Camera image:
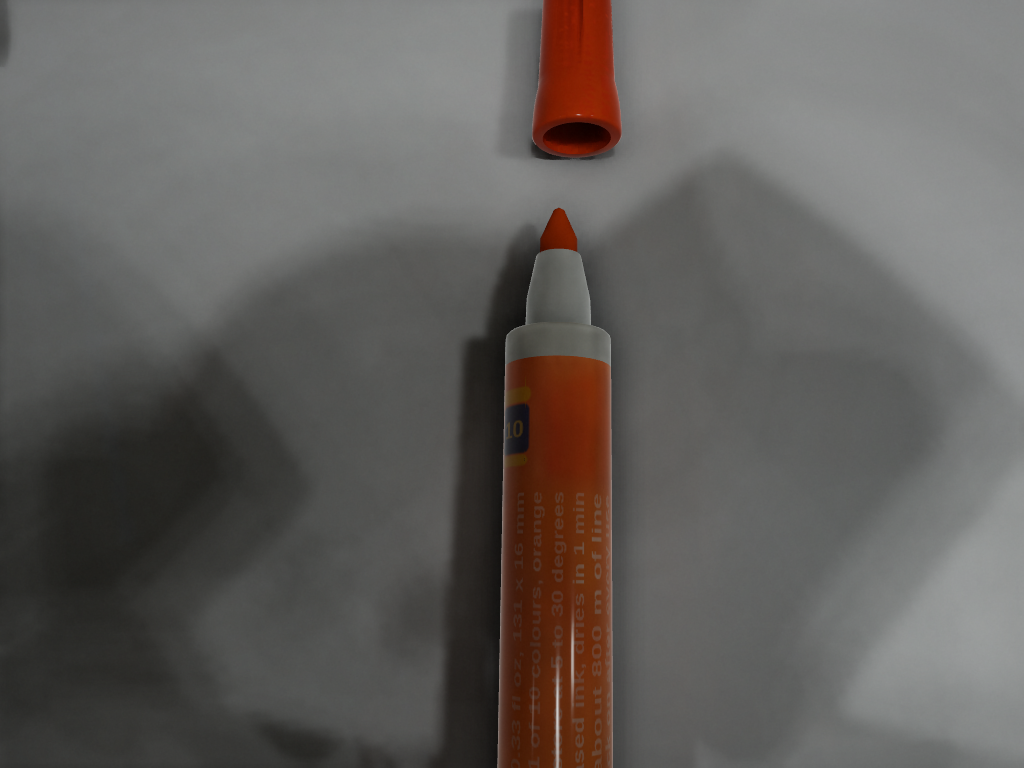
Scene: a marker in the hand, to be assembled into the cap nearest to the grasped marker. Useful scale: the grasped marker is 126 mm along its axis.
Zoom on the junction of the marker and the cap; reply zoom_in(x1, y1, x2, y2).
zoom_in(340, 0, 720, 380)
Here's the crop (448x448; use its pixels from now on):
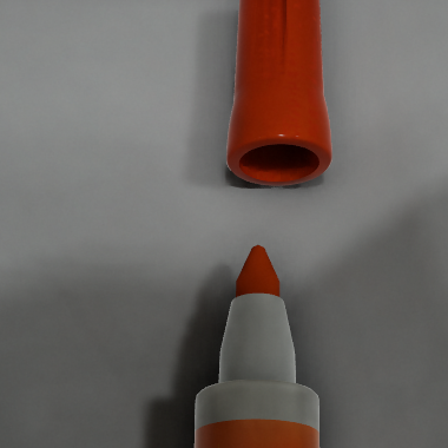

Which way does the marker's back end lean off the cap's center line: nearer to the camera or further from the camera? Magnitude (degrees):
nearer, 3 degrees

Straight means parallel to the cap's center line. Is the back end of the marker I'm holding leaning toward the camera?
Yes.
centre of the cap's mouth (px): [279, 163]
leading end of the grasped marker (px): [258, 244]
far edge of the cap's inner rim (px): [278, 181]
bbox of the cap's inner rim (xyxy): [239, 144, 319, 181]
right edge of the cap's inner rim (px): [319, 163]
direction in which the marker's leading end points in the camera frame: [0.02, -0.98, 0.22]
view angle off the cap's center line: 64 degrees
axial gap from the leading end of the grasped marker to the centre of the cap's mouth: 11.9 mm
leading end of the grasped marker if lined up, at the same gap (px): [278, 244]
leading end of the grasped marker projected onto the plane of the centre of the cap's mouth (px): [258, 163]
